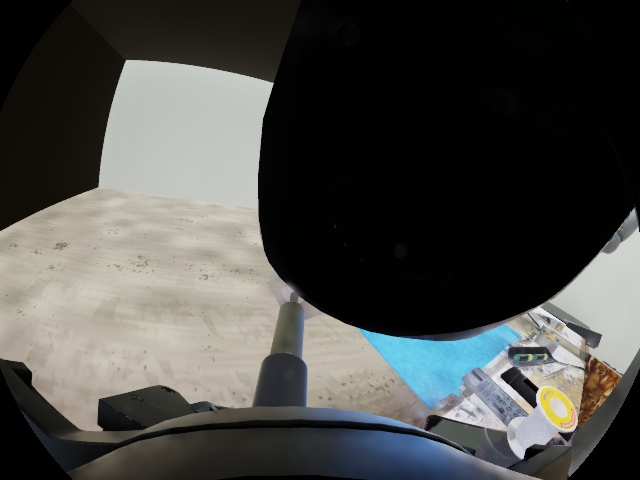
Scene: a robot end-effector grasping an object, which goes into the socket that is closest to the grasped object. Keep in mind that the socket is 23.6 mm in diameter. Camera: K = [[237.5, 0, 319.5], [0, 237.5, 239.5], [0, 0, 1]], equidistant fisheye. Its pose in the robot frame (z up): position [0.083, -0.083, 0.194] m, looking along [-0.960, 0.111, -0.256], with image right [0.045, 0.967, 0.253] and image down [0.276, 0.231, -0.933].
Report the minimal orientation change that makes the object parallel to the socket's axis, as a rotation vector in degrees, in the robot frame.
[0, -4, 1]
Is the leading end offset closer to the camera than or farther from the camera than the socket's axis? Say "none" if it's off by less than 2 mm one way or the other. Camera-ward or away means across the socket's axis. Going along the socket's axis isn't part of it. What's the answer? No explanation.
none
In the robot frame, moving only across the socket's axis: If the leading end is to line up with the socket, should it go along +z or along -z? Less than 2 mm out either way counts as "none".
none
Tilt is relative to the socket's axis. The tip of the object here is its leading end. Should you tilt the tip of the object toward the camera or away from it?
away
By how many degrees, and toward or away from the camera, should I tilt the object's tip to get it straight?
3 degrees, away from the camera.
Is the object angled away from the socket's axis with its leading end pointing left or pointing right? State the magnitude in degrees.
Right, 1 deg
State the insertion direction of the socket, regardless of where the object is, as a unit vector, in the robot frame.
[-1.00, 0.00, 0.00]
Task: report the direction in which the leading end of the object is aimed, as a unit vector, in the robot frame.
[-1.00, 0.01, 0.06]
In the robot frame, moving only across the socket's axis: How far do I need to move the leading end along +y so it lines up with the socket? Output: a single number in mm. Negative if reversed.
-0.2
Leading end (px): x=294, y=295
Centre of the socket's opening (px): x=294, y=293
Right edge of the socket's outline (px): x=307, y=294
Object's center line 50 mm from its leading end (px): x=289, y=329
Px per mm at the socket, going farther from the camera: 0.9
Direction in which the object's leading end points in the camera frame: [-0.01, -0.33, 0.94]
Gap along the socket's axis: 3.7 mm
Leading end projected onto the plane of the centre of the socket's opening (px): x=294, y=293
